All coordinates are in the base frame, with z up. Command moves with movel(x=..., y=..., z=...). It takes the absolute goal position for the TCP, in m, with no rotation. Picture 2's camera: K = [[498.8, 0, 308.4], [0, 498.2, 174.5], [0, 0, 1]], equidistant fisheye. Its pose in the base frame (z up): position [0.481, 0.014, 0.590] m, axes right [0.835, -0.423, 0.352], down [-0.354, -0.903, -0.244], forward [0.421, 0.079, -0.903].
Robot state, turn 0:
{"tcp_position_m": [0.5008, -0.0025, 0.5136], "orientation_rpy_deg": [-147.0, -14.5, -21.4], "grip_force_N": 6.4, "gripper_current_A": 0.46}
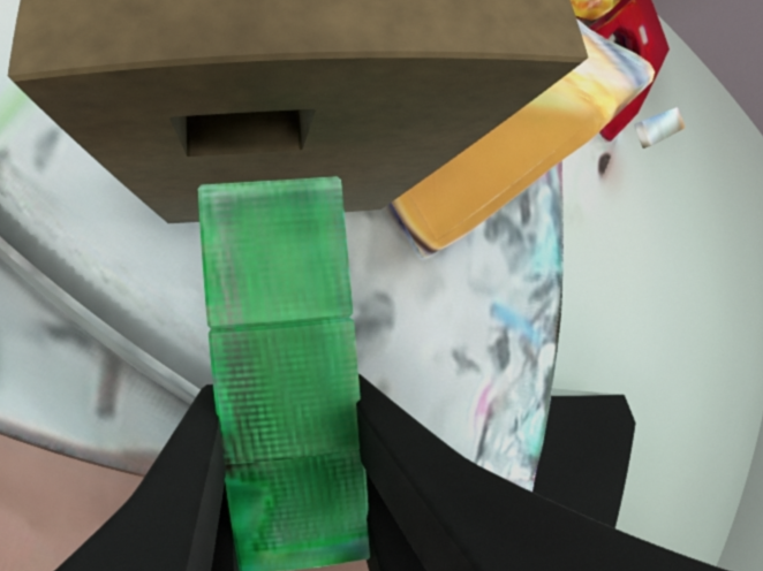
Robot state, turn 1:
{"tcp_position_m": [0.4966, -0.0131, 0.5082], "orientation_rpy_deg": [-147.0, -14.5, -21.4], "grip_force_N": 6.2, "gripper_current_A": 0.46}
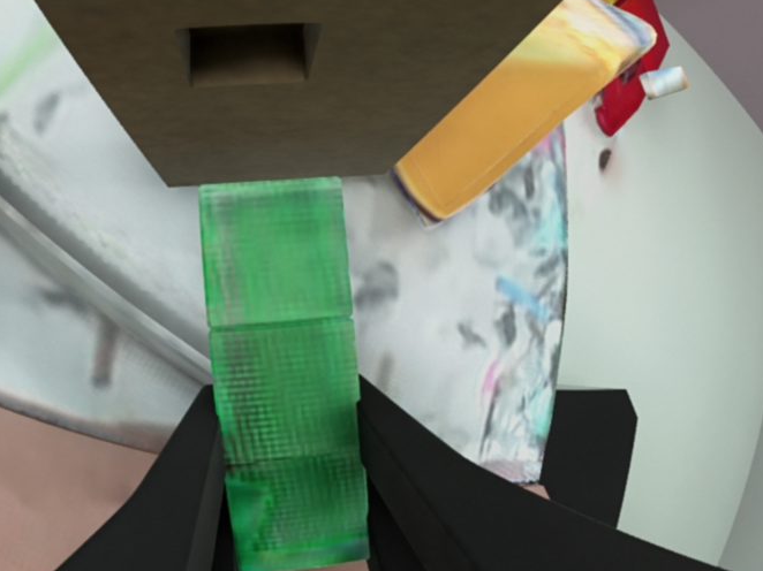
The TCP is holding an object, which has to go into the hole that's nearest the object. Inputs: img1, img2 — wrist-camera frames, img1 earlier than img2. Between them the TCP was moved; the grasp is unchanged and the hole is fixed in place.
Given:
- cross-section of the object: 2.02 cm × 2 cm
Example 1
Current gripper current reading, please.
0.46 A

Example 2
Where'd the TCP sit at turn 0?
[0.5008, -0.0025, 0.5136]

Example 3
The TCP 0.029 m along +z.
movel(x=0.4966, y=-0.0131, z=0.5372)
